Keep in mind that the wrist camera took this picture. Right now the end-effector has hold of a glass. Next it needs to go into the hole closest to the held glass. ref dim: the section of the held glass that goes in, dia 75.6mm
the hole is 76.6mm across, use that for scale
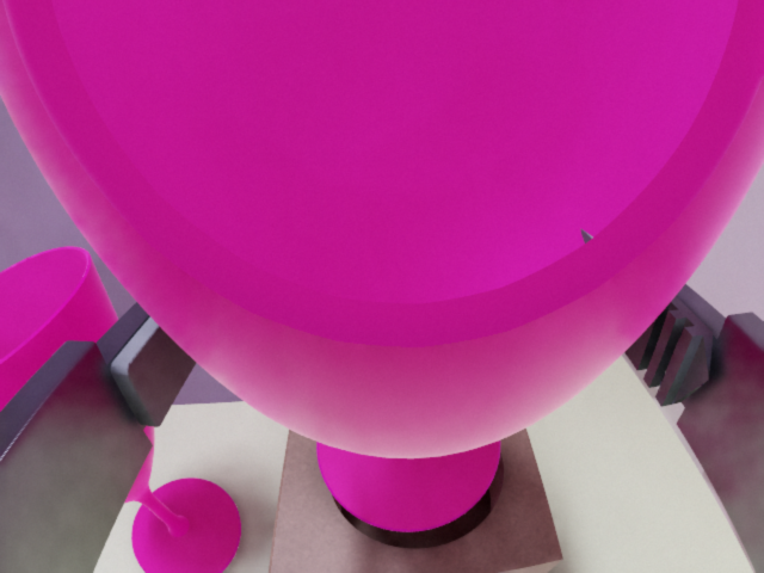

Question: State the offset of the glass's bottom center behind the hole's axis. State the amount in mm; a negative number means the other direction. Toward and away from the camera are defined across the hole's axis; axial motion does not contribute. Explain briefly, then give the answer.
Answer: Bottom at (408, 441), hole at (416, 466)
Gap along the axis ≈ 15.8 mm
Pushed straight in, it lands at (409, 460)
Its miss has a component of 6.4 px away from the viewer
Scale that way ≈ 1.93 px/mm
Offset = 6.4 / 1.93 = 3.3 mm
Answer: 3.3

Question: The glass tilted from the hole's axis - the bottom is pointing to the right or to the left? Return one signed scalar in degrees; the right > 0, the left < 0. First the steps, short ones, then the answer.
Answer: Bottom at (408, 441)
50 mm back along its center line: (408, 391)
If it were straight, that would be at (406, 355)
The difference has a component of 2.1 px to the right
At about 3.27 px/mm, that's 2.1 / 3.27 = 0.6 mm
Its top leans asin(0.6 / 50) = 1° that way, so its bottom points to the left
Answer: -1

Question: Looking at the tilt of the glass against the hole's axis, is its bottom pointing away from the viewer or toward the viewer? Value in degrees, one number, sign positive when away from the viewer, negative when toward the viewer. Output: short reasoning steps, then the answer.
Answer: Bottom at (408, 441)
50 mm back along its center line: (408, 391)
If it were straight, that would be at (406, 355)
The difference has a component of 31.5 px toward the viewer
At about 2.38 px/mm, that's 31.5 / 2.38 = 13.2 mm
Its top leans asin(13.2 / 50) = 15° that way, so its bottom points away from the viewer
Answer: 15
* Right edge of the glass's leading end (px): (499, 437)
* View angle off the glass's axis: 17°
